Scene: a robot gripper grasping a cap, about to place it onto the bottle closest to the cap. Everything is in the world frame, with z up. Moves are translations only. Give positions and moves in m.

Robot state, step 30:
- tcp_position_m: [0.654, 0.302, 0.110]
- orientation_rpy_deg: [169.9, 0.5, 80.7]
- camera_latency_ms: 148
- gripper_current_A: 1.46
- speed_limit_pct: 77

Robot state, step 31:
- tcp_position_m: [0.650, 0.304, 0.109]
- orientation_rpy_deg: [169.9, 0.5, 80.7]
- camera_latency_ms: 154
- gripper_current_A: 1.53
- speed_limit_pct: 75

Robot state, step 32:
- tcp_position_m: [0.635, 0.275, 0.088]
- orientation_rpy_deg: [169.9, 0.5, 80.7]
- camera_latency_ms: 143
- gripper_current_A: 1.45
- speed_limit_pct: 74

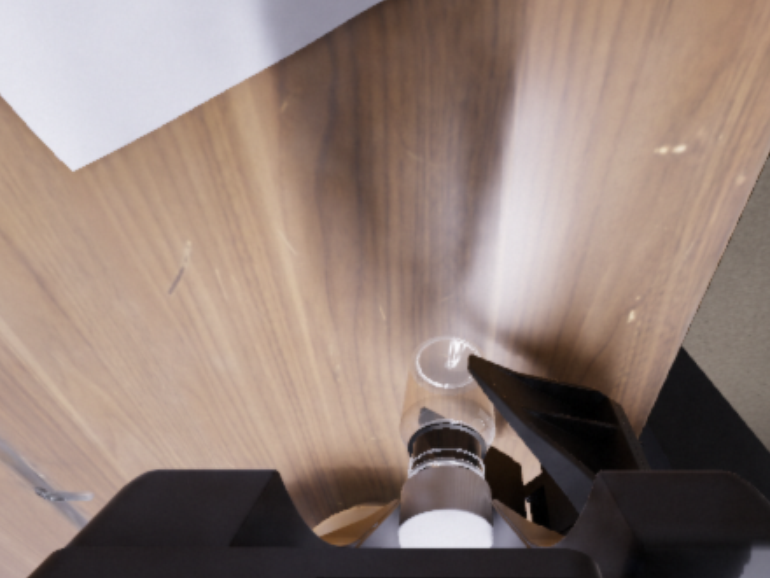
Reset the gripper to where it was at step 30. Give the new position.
[0.654, 0.302, 0.110]
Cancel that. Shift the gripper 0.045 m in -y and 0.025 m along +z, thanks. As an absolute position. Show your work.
Now at [0.635, 0.275, 0.088]
Move by [0.000, -0.045, 0.025]
x: 0.635 + 0.000 = 0.635
y: 0.275 - 0.045 = 0.230
z: 0.088 + 0.025 = 0.113
=> [0.635, 0.230, 0.113]
